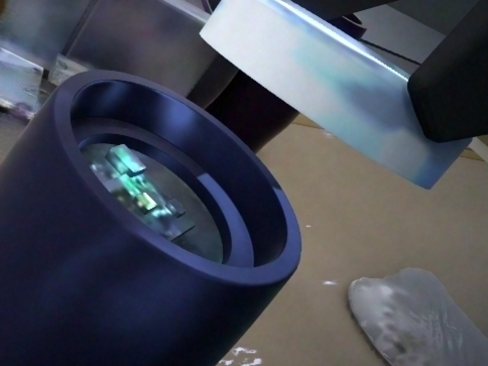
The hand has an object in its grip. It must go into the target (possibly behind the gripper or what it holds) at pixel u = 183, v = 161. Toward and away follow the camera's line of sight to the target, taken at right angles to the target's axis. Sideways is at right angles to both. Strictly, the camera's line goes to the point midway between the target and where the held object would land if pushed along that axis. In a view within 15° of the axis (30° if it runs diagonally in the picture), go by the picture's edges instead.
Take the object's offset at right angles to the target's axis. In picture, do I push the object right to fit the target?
No
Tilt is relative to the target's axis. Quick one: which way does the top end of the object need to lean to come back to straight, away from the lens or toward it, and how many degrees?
Toward the lens, 12°
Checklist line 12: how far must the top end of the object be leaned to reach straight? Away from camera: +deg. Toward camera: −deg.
-12°
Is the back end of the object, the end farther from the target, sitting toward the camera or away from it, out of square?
Away from it
